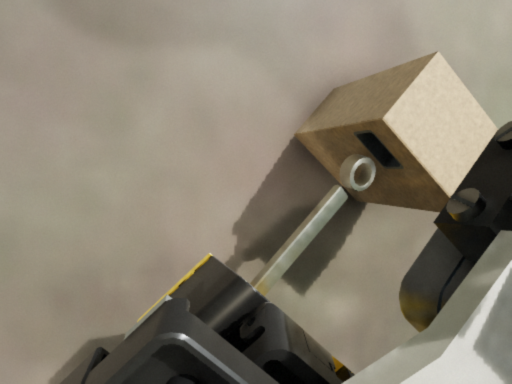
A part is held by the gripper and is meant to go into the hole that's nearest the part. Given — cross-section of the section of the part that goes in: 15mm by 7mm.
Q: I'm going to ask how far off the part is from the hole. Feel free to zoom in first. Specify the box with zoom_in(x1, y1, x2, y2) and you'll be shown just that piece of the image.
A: zoom_in(260, 90, 440, 270)
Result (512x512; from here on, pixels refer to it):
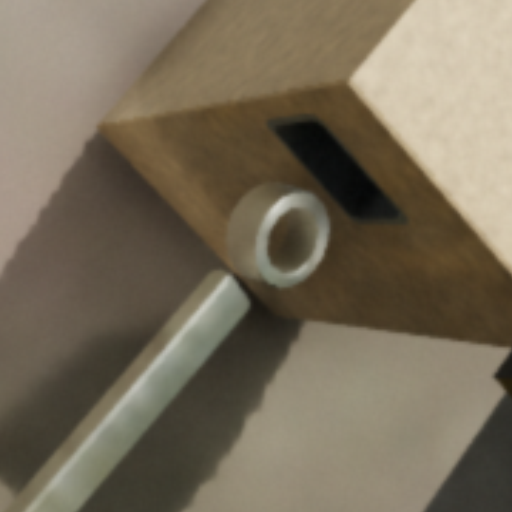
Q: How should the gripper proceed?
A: Roll the part 18° counterclockwise, as seen from its back end. Then push it straight in.
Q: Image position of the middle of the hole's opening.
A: (336, 171)
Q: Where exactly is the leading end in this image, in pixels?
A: (308, 198)
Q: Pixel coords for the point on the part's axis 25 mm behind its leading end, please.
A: (202, 322)
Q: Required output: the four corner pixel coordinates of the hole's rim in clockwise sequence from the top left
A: (270, 126), (318, 119), (404, 217), (352, 218)
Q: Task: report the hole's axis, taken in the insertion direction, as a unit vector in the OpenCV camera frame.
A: [0.64, -0.74, 0.17]
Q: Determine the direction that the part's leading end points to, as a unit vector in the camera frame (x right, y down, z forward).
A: [0.66, -0.73, 0.16]
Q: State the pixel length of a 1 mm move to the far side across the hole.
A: 2.9
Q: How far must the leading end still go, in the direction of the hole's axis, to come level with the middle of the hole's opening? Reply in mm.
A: 6 mm
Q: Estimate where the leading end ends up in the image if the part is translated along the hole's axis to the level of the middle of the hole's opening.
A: (332, 169)
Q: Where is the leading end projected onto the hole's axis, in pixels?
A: (312, 200)
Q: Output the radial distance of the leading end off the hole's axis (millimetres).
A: 1
